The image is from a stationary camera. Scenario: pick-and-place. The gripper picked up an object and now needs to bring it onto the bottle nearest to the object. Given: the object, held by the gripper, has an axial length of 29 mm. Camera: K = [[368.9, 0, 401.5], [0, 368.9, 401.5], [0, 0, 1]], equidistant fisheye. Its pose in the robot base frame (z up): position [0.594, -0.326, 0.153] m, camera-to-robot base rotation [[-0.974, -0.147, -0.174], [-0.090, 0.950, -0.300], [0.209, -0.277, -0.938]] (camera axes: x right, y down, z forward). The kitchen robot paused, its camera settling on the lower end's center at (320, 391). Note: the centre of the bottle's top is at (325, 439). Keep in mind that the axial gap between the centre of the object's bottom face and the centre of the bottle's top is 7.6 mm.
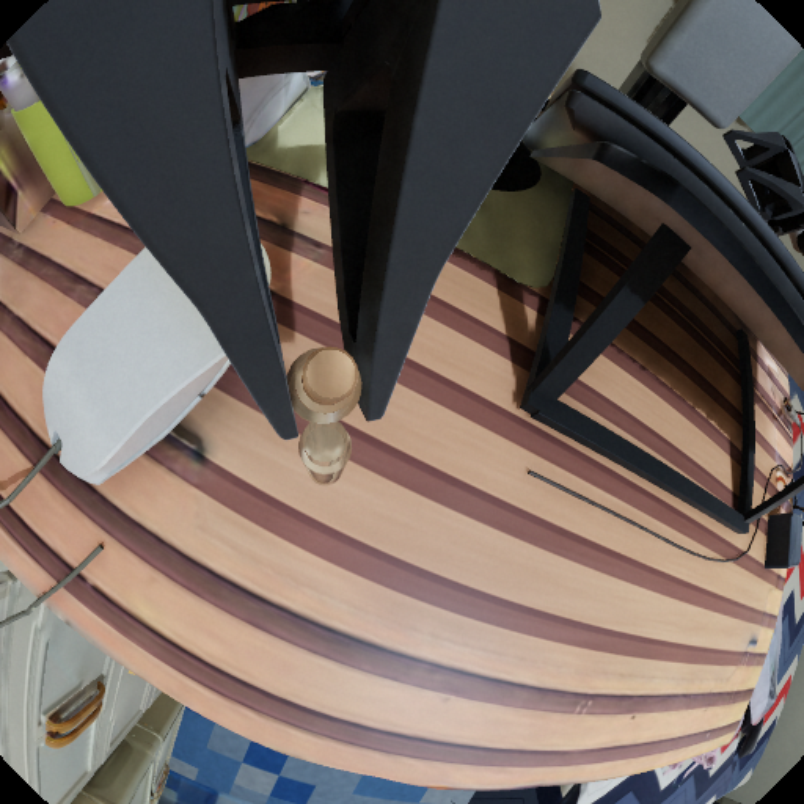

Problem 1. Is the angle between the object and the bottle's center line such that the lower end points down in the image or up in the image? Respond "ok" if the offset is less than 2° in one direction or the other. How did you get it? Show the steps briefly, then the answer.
Lower end at (320, 391)
20 mm back along its center line: (326, 380)
If it were straight, that would be at (320, 354)
The difference has a component of 25.1 px down in the image
At about 5.72 px/mm, that's 25.1 / 5.72 = 4.4 mm
Its top leans asin(4.4 / 20) = 13° that way, so its lower end points up in the image
Final answer: up
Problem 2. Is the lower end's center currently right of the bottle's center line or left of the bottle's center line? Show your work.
Lower end at (320, 391), bottle at (325, 439)
Gap along the axis ≈ 7.6 mm
Pushed straight on, it lands at (320, 401)
Its miss has a component of 6.9 px left
Scale that way ≈ 4.29 px/mm
Offset = 6.9 / 4.29 = 1.6 mm
Final answer: left
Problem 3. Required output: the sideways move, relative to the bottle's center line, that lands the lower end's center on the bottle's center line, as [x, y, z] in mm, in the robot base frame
[-2.4, 8.8, 0.0]
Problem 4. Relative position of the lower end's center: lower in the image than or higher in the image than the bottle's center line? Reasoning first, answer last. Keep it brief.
Lower end at (320, 391), bottle at (325, 439)
Gap along the axis ≈ 7.6 mm
Pushed straight on, it lands at (320, 401)
Its miss has a component of 37.9 px up in the image
Scale that way ≈ 4.21 px/mm
Offset = 37.9 / 4.21 = 9.0 mm
Final answer: higher
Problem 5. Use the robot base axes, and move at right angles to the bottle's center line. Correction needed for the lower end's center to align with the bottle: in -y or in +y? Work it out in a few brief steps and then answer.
Move right ≈ 1.6 mm, along [-1.00, -0.09, 0.00]
Move down in the image ≈ 9.0 mm, along [-0.09, 1.00, 0.00]
y: 1.6 × -0.09 + 9.0 × 1.0 = 8.9 mm
Final answer: +y
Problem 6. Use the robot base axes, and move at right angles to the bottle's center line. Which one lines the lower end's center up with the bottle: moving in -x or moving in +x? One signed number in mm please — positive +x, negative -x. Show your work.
Move right ≈ 1.6 mm, along [-1.00, -0.09, 0.00]
Move down in the image ≈ 9.0 mm, along [-0.09, 1.00, 0.00]
x: 1.6 × -1.0 + 9.0 × -0.09 = -2.4 mm
Final answer: -2.4
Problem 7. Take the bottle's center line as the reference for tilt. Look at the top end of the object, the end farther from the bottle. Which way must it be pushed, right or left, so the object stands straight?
Left
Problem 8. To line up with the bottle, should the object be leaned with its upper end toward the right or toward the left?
Its upper end should be leaned toward the left.
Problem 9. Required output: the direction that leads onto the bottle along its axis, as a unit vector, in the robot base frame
[0.00, 0.00, -1.00]
